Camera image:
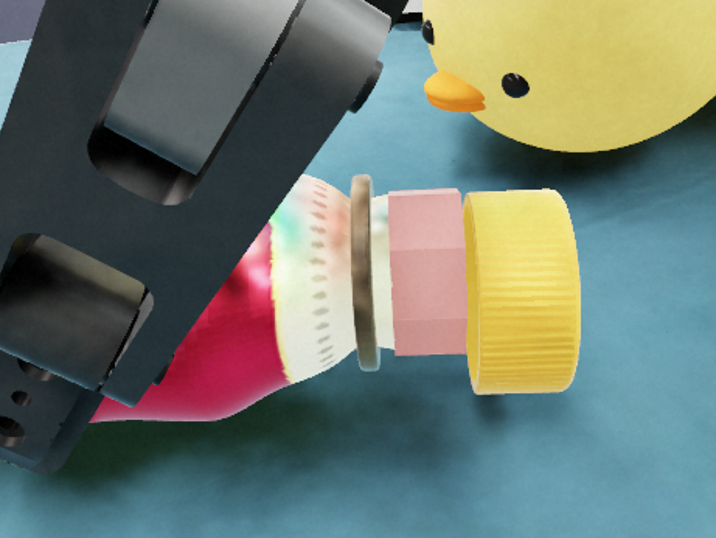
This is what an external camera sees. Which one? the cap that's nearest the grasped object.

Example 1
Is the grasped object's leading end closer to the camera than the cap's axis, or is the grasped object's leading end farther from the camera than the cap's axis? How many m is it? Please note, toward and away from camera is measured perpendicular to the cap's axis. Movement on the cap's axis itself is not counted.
Can't tell exactly from this view: somewhere between 0.007 m closer and 0.008 m farther. I'd look again from closer, or from another side.

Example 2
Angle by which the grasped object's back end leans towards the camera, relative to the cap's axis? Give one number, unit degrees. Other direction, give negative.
-1

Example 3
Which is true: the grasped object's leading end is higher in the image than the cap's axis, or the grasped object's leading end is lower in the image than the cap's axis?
higher

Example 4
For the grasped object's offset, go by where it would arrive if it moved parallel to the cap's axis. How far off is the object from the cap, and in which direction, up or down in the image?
4 mm up

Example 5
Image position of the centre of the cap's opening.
[469, 292]

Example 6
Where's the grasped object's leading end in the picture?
[461, 268]

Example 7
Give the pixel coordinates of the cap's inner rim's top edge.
[466, 203]

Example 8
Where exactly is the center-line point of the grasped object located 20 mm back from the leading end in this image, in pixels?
[353, 273]

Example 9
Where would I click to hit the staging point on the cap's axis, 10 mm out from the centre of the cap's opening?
[415, 294]

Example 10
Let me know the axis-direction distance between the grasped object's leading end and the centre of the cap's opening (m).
0.001

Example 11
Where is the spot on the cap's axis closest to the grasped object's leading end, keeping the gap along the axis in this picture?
[462, 293]

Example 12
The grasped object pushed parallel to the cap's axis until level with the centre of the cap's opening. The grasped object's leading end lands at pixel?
[468, 268]

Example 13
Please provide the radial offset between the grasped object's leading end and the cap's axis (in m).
0.005
